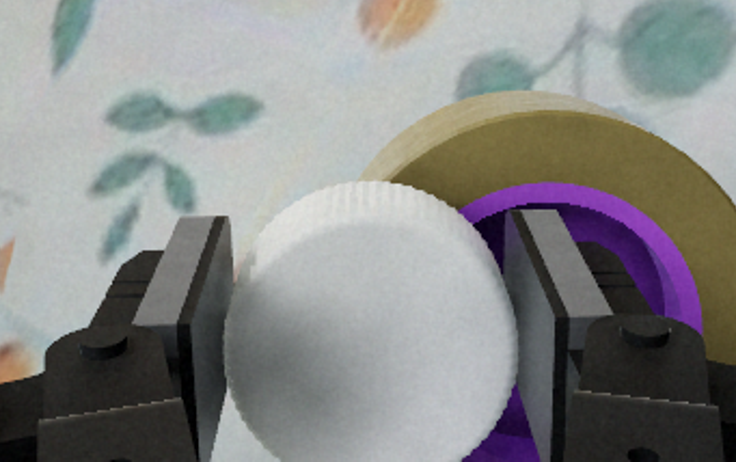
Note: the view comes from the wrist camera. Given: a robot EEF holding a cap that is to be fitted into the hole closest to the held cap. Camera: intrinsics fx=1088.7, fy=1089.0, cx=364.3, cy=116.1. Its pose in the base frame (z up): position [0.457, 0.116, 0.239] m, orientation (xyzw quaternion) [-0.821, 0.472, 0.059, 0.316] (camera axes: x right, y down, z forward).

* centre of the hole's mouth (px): (546, 335)
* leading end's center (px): (369, 312)
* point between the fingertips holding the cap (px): (369, 290)
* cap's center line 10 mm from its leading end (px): (370, 338)
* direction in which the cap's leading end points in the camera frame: [-0.01, -0.19, 0.98]
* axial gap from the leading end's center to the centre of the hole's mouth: 3 mm
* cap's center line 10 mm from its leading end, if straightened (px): (369, 334)
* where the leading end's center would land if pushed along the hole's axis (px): (369, 306)

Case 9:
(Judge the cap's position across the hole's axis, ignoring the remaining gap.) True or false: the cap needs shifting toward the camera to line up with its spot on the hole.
False

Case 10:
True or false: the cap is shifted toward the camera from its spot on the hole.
True

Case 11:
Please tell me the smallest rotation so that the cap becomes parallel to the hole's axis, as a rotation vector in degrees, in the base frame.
[-3, 3, 1]

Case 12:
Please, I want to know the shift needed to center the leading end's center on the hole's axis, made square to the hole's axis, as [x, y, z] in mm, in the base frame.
[11.2, -21.2, -13.1]

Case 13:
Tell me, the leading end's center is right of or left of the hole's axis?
left
